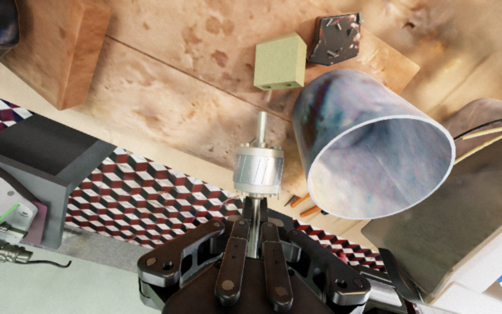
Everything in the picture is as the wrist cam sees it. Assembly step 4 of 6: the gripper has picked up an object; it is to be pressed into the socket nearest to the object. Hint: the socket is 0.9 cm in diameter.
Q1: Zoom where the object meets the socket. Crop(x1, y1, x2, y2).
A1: crop(220, 50, 320, 150)
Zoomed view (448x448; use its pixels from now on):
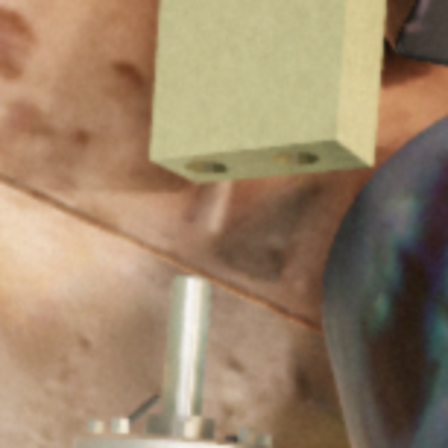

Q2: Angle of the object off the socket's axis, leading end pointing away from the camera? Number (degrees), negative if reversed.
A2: 4

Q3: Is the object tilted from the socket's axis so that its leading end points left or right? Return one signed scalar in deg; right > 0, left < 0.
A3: 1

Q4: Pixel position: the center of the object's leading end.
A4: [191, 279]

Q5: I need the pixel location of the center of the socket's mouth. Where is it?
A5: [206, 167]

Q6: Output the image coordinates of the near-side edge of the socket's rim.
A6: [207, 161]

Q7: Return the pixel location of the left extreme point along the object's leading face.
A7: [172, 278]

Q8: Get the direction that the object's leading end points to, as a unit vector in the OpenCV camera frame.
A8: [0.08, -1.00, 0.01]

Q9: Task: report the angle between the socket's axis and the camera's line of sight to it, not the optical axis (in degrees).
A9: 75°

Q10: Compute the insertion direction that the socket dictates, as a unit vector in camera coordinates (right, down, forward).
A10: [0.07, -1.00, -0.06]

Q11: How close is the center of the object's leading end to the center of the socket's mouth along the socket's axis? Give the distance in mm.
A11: 22.6 mm

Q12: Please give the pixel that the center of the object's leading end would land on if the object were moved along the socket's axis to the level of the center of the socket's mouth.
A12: [199, 165]
